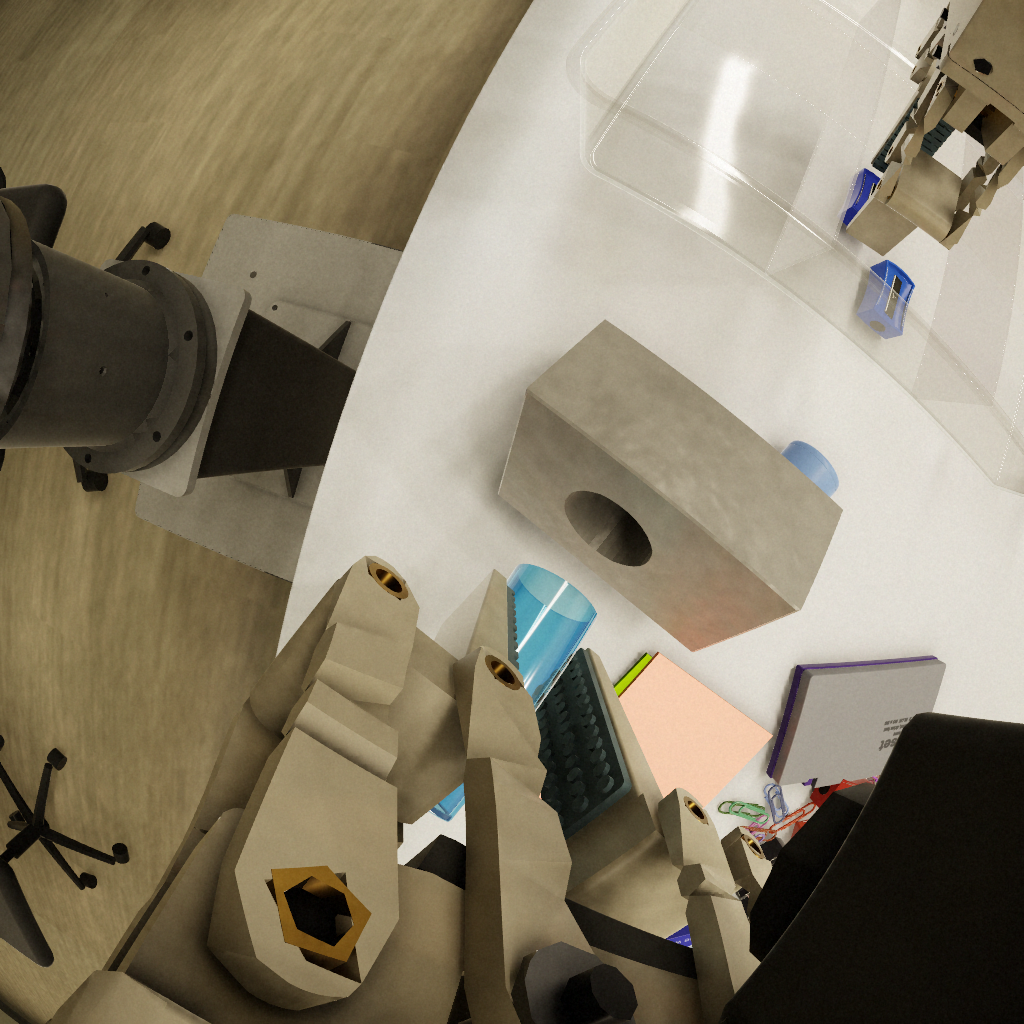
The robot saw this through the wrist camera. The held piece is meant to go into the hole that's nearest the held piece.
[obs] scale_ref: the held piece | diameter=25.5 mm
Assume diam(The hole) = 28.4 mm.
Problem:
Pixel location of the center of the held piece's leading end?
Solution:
(555, 595)
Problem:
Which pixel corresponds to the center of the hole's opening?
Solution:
(606, 530)
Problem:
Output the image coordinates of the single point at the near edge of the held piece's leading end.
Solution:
(566, 581)
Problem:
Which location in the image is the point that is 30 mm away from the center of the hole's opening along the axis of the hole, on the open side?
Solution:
(540, 612)
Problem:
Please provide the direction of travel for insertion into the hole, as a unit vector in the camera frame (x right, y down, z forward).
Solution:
[0.63, -0.67, 0.40]
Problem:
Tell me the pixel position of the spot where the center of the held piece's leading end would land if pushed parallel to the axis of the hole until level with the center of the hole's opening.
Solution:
(603, 535)
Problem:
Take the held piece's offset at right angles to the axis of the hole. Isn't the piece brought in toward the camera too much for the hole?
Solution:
No
